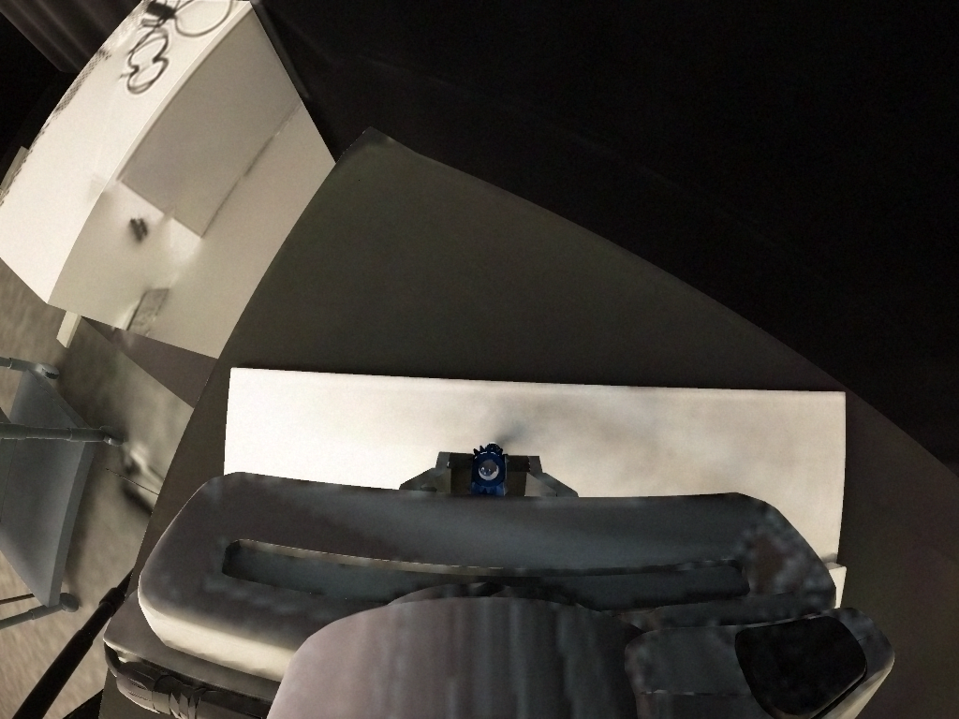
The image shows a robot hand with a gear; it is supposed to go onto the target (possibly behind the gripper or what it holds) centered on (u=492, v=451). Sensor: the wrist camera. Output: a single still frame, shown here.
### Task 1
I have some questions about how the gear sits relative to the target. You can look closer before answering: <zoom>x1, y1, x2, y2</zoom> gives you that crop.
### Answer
<zoom>450, 430, 550, 530</zoom>
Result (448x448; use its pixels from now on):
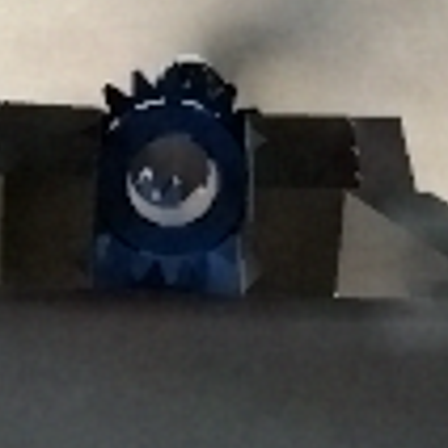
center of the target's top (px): (189, 95)
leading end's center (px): (169, 168)
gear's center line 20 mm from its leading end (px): (172, 181)
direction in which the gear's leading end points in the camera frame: [0.00, 0.17, 0.98]
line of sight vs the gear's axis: 3°

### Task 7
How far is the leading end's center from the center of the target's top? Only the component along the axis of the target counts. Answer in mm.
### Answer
Hard to tell from nearly end-on: about 0 to 7 mm. A side view would help.
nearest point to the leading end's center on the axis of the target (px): (189, 96)
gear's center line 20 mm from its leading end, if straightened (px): (169, 185)
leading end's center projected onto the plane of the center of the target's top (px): (169, 167)

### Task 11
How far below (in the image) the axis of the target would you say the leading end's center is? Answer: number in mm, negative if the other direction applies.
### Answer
+7.5

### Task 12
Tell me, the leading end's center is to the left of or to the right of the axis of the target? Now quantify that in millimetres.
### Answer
left, 2.1 mm

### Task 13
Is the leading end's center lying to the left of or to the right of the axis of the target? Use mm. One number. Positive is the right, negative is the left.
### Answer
-2.1
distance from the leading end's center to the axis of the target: 7.8 mm
